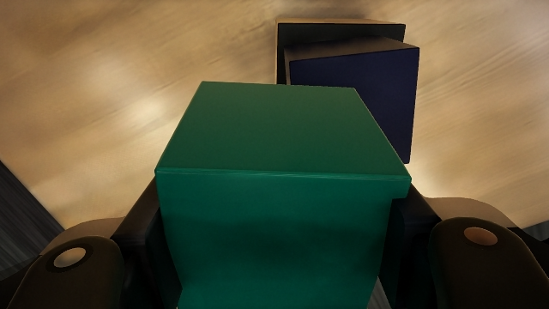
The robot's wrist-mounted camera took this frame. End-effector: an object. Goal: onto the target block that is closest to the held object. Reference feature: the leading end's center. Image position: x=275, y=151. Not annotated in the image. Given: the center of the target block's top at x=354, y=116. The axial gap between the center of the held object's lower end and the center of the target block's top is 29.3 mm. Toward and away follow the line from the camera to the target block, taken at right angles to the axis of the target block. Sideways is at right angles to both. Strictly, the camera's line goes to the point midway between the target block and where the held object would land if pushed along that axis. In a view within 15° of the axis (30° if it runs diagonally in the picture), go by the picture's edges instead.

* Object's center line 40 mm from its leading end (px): x=278, y=246
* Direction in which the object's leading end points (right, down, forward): [-0.02, -0.53, 0.85]
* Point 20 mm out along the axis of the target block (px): x=368, y=134
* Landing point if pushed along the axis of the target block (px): x=274, y=121
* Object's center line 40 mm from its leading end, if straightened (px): x=279, y=230

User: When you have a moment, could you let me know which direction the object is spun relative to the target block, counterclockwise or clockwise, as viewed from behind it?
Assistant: Clockwise

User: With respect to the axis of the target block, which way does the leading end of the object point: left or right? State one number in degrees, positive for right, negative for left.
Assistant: 3

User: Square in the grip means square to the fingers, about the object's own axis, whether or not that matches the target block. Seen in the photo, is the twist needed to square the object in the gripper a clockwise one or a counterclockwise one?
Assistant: It's a counterclockwise twist.

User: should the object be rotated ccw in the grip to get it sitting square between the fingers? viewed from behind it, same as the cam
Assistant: yes

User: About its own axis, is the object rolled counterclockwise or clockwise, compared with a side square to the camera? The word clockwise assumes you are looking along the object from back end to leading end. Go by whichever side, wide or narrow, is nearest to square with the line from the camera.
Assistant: Clockwise

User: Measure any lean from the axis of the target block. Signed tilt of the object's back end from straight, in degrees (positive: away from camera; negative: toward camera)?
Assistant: +6°
